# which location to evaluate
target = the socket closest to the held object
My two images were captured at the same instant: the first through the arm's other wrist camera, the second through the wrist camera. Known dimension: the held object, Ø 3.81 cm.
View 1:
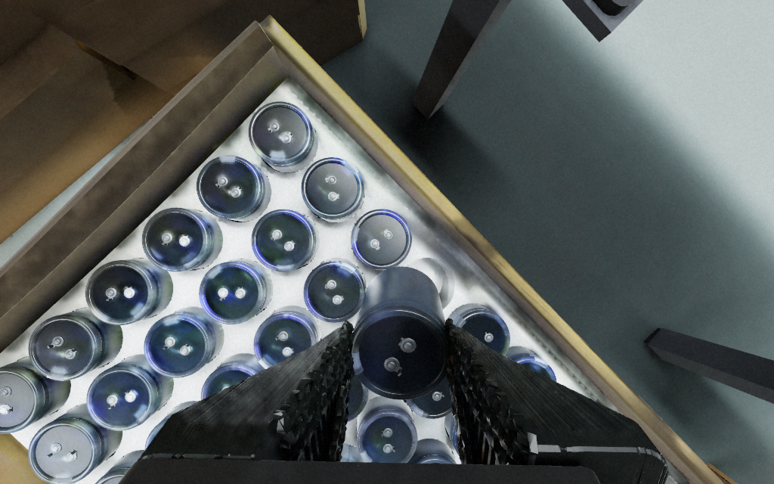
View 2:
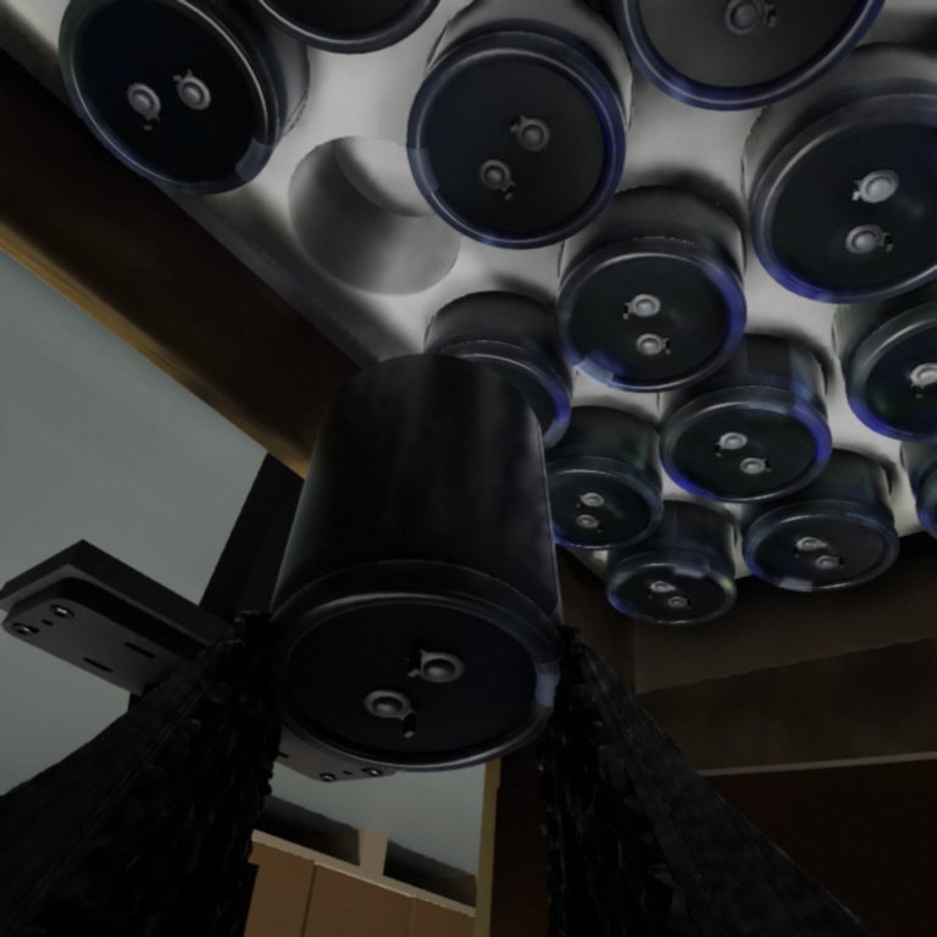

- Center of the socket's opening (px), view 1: [427, 286]
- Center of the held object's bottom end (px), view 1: [401, 301]
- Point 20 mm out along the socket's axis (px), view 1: [433, 290]
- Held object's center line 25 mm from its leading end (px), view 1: [400, 324]
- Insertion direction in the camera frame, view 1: [-0.09, -0.01, 1.00]
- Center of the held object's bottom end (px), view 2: [431, 446]
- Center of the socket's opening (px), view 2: [373, 223]
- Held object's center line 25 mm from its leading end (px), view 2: [423, 548]
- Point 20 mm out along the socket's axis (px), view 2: [349, 277]
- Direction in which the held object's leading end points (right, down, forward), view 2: [0.01, -0.62, 0.78]
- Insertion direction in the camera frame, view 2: [0.17, -0.76, 0.63]
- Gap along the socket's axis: 60 mm
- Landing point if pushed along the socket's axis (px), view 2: [485, 246]
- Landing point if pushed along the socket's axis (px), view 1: [390, 285]

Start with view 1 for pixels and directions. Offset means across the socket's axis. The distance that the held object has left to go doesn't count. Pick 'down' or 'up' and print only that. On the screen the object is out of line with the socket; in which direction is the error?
up

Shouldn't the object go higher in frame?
No

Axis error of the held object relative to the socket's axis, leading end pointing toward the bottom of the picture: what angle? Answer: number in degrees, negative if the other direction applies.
-13

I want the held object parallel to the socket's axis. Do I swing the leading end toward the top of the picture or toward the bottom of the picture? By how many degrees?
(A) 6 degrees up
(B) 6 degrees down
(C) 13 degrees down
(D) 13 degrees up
C

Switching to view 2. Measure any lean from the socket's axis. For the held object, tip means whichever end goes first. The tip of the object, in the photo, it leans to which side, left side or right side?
left

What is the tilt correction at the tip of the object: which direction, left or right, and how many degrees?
Right, 5°
